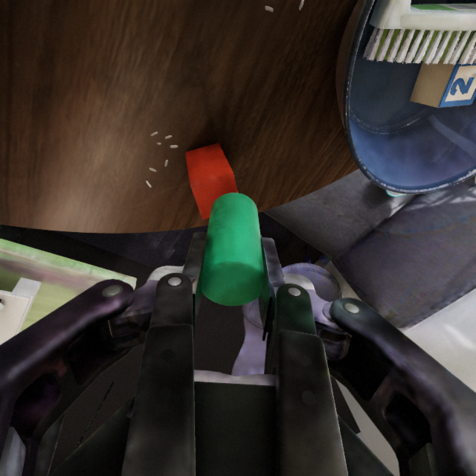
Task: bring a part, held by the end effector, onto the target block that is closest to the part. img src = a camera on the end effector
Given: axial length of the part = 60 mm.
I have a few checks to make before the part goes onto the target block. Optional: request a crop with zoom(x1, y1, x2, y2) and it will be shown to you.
zoom(90, 100, 300, 310)
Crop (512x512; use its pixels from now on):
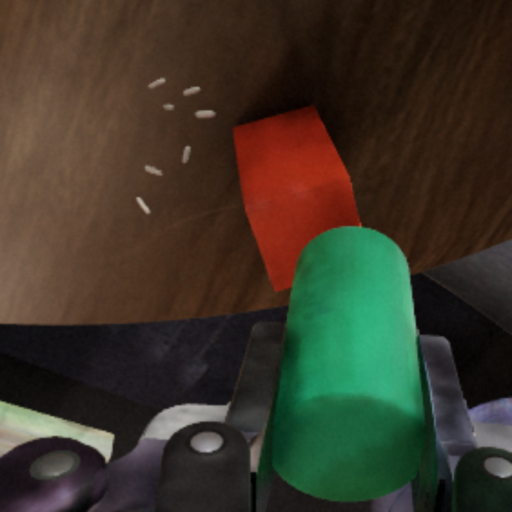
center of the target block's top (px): [310, 237]
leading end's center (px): [352, 275]
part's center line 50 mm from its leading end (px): [348, 410]
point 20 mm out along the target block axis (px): [321, 274]
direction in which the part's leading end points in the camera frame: [0.00, -0.60, 0.80]
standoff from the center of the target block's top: 19 mm
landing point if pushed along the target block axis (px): [338, 240]

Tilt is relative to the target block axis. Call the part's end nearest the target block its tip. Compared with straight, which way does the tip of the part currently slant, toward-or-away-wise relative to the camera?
Away from the camera

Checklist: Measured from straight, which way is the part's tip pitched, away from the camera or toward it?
The tip is pitched 4° away from the camera.

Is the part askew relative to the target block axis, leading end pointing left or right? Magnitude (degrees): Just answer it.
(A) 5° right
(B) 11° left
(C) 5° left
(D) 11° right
D

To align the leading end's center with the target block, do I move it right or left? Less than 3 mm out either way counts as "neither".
left

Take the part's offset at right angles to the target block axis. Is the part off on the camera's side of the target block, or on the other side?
the other side
